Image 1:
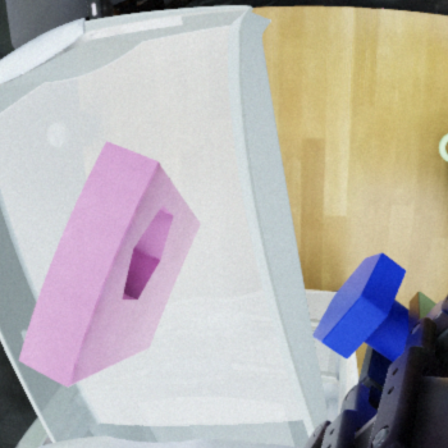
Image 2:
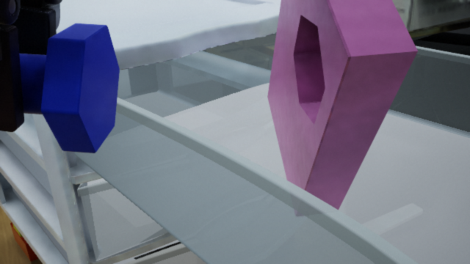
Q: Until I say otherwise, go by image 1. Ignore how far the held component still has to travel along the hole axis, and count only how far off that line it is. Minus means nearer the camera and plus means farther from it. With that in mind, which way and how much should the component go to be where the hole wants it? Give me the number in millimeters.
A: +17 mm

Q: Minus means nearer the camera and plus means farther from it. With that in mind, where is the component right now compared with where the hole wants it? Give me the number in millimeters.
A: -17 mm

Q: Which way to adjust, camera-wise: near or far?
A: Far.

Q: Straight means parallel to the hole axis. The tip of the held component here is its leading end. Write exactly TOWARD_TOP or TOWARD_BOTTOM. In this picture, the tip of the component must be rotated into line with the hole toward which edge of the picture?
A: TOWARD_BOTTOM

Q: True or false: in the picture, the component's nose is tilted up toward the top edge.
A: True

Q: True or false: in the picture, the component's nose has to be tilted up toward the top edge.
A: False

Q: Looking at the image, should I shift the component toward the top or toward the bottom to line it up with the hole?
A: Shift it toward the bottom of the image.
